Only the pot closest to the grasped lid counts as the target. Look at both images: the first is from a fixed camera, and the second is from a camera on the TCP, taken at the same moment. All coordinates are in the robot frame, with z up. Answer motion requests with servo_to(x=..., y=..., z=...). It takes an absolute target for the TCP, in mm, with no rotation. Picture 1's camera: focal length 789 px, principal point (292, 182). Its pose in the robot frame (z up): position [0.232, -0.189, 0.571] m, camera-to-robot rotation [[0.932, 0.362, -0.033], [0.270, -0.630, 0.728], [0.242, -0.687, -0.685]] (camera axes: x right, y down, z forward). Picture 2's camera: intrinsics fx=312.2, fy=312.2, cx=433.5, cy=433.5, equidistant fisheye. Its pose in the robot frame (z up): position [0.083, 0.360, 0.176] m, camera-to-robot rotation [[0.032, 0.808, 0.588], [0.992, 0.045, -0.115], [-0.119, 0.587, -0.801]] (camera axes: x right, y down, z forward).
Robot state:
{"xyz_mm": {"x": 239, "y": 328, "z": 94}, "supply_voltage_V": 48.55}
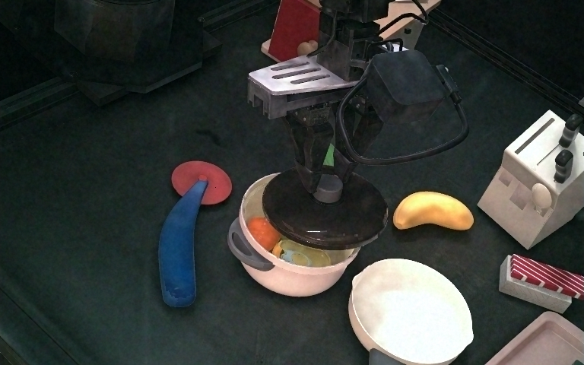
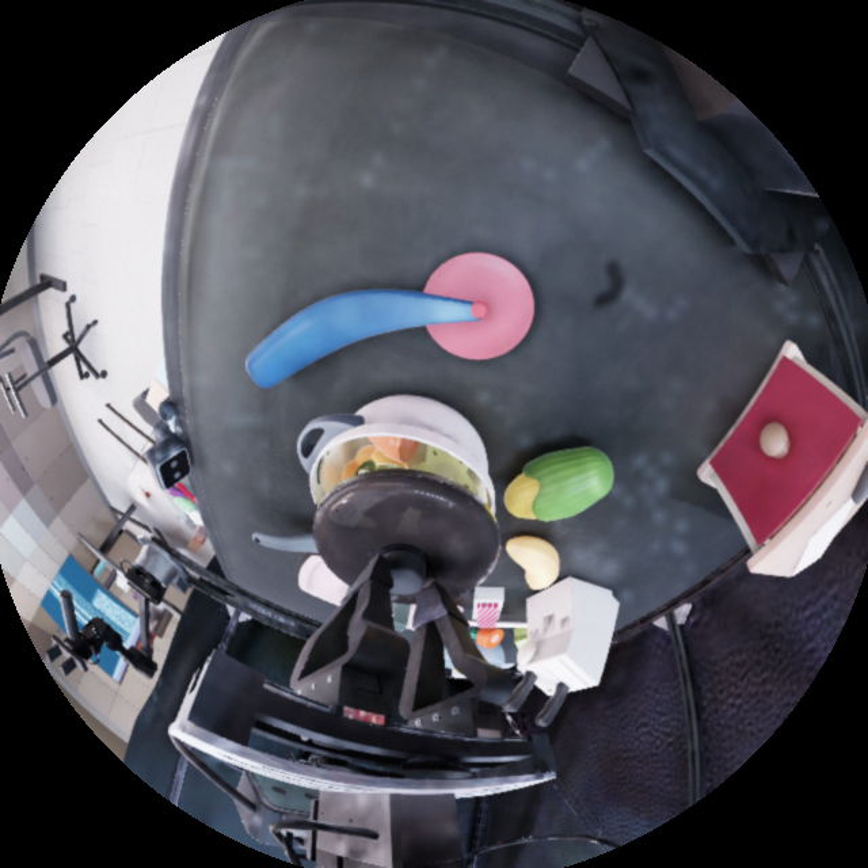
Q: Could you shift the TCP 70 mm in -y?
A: servo_to(x=239, y=258, z=94)

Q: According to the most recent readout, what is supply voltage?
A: 48.55 V
